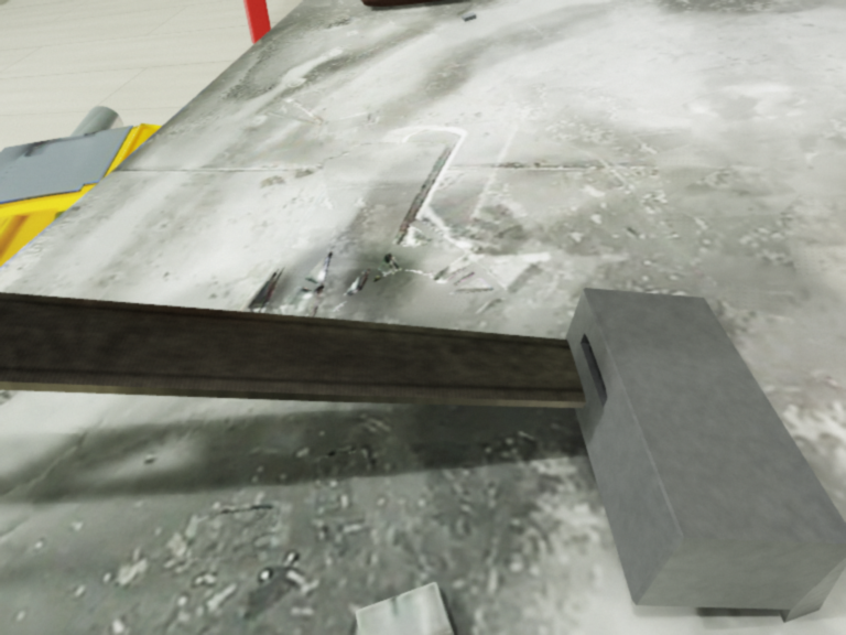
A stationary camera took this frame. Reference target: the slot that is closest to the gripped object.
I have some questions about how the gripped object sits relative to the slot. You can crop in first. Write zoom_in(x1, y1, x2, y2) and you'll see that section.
zoom_in(260, 130, 670, 540)
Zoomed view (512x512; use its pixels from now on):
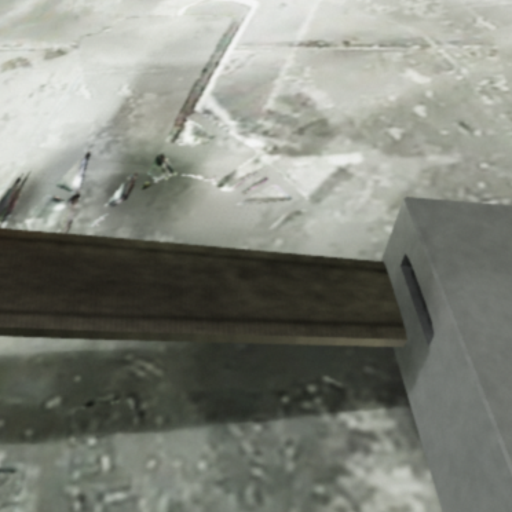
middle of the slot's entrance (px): (416, 296)
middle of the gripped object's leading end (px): (393, 301)
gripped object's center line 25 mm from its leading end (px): (243, 292)
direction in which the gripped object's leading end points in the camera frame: [0.99, 0.07, 0.12]
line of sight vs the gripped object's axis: 69°
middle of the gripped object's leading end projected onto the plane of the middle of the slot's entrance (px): (420, 303)
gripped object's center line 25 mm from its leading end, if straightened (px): (242, 291)
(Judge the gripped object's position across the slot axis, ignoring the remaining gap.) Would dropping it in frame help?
No
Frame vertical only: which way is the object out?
Toward the bottom
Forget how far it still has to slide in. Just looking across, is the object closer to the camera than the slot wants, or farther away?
closer
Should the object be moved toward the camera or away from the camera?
away from the camera
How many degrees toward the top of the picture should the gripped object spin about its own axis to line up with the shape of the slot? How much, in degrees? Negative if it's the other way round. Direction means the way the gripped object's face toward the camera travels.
3
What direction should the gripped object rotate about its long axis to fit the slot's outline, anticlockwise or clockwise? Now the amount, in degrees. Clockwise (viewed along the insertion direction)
3° anticlockwise
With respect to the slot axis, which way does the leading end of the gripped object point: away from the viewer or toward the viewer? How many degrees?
1° away
